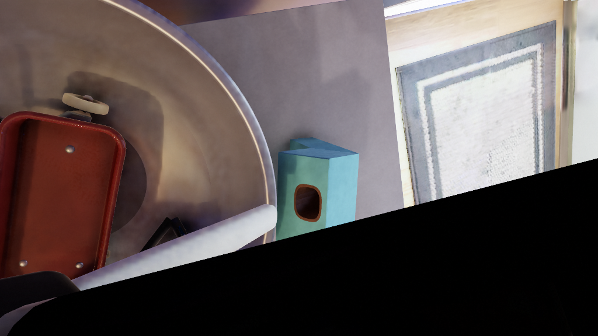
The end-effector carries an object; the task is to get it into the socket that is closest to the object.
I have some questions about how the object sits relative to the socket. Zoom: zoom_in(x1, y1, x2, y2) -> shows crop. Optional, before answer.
zoom_in(200, 130, 370, 300)
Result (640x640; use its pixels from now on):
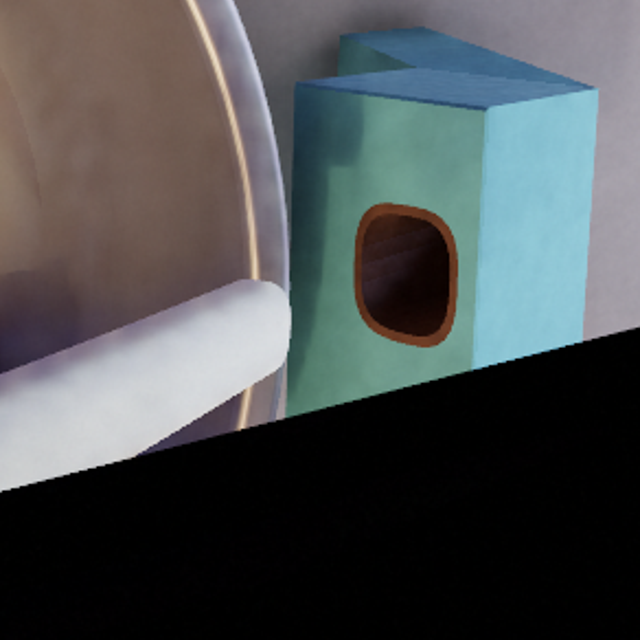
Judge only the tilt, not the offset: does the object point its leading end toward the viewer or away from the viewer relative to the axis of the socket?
away
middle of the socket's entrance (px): (404, 274)
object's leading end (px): (259, 324)
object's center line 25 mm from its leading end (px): (160, 370)
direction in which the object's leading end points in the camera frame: [0.33, -0.06, 0.94]
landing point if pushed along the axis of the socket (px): (404, 275)
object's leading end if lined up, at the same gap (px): (259, 323)
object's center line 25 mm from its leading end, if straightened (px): (103, 376)
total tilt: 18°
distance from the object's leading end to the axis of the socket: 0.1 mm
